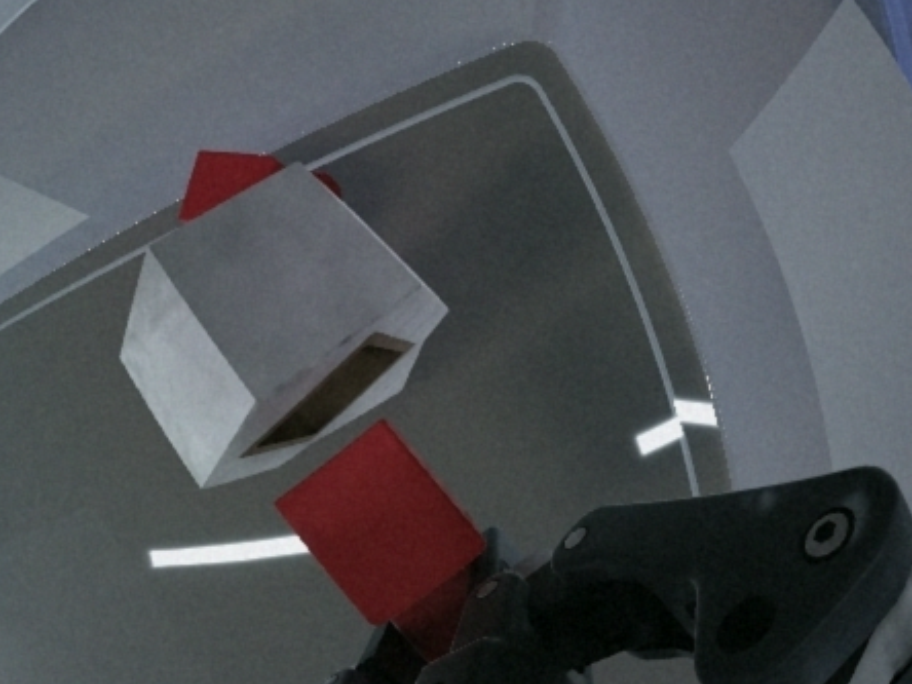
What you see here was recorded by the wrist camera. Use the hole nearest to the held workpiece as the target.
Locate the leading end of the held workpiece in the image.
x=337, y=458
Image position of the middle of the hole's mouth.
x=336, y=397
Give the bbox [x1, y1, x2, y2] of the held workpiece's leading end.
[270, 417, 390, 504]
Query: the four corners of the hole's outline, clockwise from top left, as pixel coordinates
x=254, y=448, x=366, y=344, x=404, y=352, x=314, y=434
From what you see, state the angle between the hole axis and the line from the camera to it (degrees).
78.2 degrees
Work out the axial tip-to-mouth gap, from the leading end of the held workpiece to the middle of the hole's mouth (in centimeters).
1.21 cm
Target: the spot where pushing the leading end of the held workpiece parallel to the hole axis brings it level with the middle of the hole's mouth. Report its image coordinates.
x=308, y=422
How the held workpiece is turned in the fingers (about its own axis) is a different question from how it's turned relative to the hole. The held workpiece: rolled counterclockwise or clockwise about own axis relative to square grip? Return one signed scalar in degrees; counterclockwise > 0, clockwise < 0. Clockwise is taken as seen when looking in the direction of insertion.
-12.0
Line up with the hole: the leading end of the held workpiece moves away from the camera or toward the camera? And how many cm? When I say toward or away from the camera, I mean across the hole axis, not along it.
Can't tell exactly from this view: probably between 1.00 cm toward and 0.10 cm away. A closer look or another angle would help.
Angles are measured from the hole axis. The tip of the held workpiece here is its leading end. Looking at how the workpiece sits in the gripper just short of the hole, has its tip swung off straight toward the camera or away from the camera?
Its tip has swung 3.2° toward the camera.
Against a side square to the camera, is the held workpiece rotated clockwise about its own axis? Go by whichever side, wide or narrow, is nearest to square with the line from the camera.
no
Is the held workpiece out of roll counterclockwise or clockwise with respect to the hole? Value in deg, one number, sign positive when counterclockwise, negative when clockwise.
-12.0
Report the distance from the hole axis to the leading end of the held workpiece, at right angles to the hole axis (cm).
1.00 cm
